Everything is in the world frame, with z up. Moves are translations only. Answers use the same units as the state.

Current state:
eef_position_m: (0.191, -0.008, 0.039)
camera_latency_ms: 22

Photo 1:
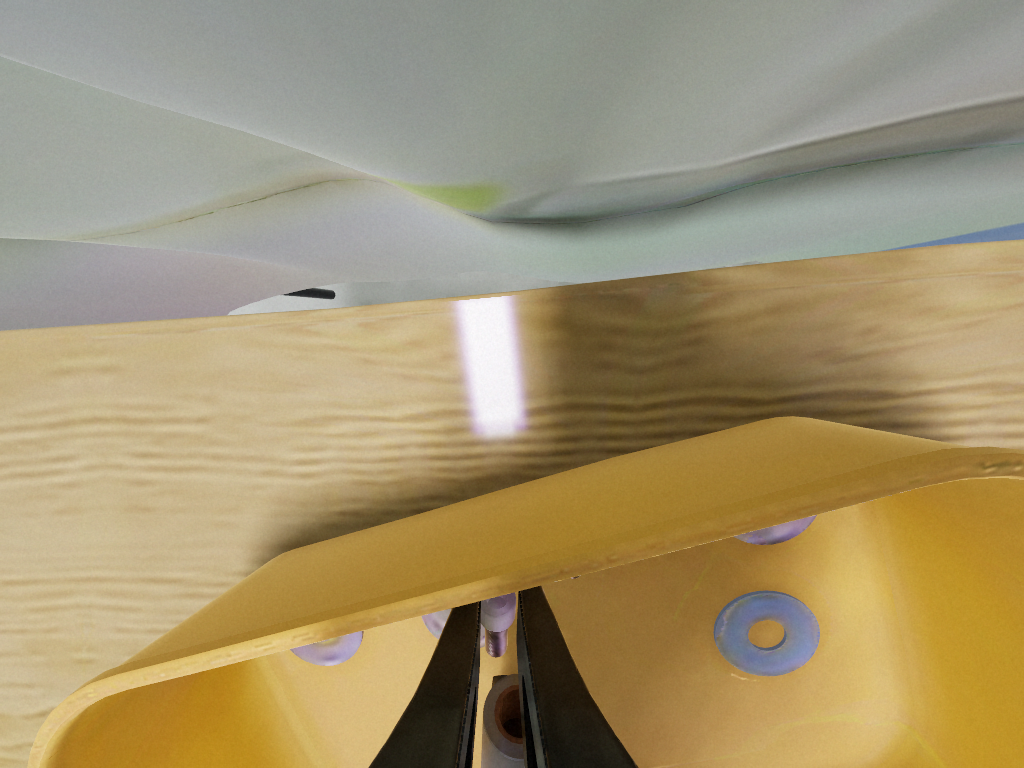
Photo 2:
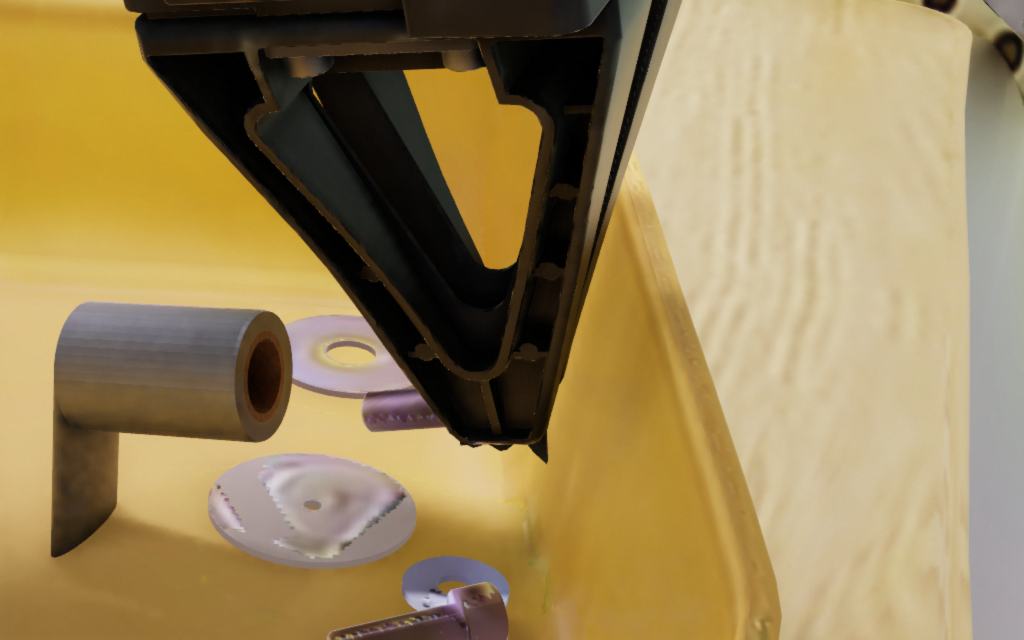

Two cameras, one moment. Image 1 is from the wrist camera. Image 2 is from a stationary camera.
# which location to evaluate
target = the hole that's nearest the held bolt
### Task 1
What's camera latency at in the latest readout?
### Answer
22 ms
